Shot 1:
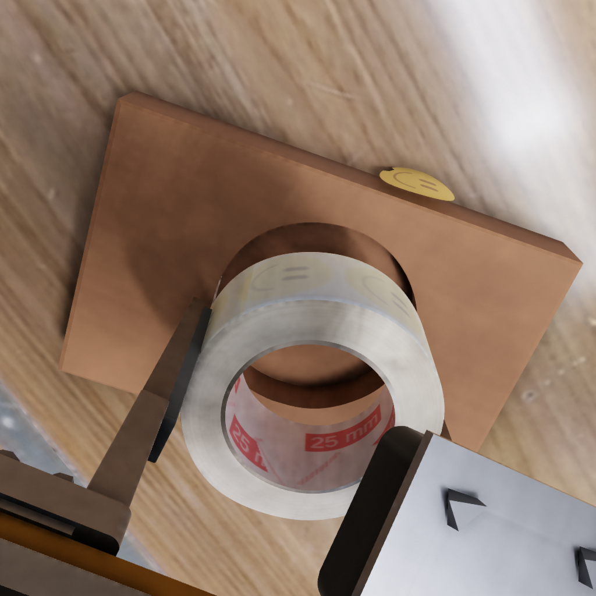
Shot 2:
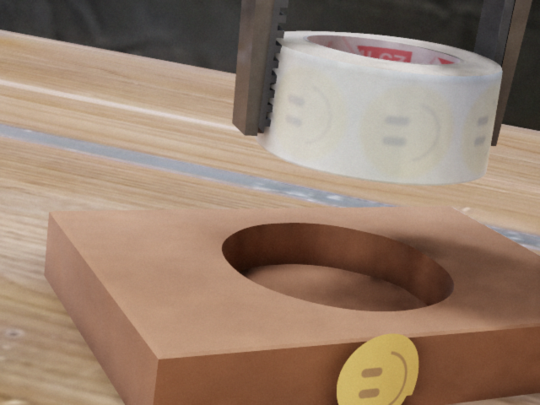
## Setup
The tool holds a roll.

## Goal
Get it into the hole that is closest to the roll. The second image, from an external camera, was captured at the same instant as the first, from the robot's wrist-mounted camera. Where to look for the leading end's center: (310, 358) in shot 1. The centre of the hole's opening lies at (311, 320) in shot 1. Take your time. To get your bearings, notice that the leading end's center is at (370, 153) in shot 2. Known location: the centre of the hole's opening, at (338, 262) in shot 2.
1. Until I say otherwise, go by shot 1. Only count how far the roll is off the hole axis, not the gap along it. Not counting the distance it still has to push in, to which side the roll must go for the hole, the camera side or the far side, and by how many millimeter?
To the far side, 5.2 mm.

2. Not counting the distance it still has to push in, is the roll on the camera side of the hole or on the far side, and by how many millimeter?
On the camera side, 5.2 mm.

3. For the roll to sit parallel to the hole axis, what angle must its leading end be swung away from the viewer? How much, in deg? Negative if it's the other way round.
2

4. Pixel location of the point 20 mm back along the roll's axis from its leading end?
(308, 396)

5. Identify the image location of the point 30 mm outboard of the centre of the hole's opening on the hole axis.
(308, 364)

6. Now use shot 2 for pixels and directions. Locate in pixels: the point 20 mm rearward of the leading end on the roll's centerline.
(380, 85)

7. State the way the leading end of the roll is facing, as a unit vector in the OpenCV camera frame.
[-0.11, 0.95, 0.28]

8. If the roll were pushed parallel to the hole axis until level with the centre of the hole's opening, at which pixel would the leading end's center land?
(350, 268)

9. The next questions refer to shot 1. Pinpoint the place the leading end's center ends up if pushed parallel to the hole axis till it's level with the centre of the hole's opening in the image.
(313, 307)
